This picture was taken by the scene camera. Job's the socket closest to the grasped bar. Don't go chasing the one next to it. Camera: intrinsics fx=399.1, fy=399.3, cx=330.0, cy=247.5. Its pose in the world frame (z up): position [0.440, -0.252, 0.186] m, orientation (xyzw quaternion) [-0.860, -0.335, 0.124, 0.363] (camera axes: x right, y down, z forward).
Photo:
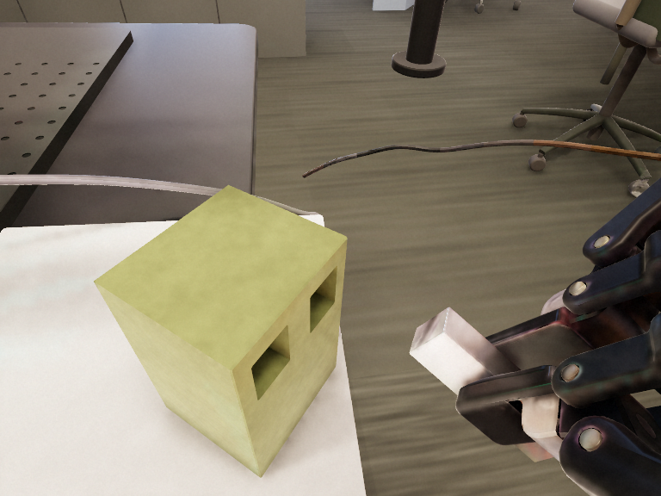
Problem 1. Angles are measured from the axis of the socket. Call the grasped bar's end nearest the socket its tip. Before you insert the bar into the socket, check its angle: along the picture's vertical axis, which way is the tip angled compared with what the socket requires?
Up

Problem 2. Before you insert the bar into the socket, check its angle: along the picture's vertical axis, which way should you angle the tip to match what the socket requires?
Down

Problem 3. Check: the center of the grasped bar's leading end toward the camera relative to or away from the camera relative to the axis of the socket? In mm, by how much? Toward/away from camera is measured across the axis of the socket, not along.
Away, 7 mm

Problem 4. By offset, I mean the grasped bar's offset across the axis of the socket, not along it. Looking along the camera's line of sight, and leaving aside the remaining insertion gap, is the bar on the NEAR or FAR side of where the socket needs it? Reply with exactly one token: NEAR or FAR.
FAR
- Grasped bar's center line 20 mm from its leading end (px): x=472, y=368

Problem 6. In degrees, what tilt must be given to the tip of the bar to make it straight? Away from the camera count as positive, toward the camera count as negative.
+25.6°

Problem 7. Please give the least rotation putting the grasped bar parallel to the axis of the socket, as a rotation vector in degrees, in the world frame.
[5, -28, -2]

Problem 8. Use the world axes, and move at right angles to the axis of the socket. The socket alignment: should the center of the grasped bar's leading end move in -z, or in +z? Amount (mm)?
+z, 2 mm

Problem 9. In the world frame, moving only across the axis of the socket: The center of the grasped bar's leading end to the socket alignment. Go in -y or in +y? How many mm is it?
-y, 10 mm
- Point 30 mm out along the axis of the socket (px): x=403, y=340
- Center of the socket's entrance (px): x=323, y=300
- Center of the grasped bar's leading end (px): x=428, y=329

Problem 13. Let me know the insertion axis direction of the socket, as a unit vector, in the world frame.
[-0.98, -0.18, 0.00]

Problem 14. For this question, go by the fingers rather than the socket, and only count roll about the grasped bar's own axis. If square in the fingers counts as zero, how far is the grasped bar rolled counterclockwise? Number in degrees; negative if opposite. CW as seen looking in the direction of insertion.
-10.7
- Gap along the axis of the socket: 35 mm
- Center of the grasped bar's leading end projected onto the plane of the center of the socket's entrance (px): x=337, y=285
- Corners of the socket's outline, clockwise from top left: x=337, y=264, x=334, y=302, x=310, y=334, x=310, y=297
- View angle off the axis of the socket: 71.7°
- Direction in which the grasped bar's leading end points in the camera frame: [-0.75, -0.66, -0.06]

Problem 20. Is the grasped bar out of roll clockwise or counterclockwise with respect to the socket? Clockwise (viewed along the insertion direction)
Clockwise
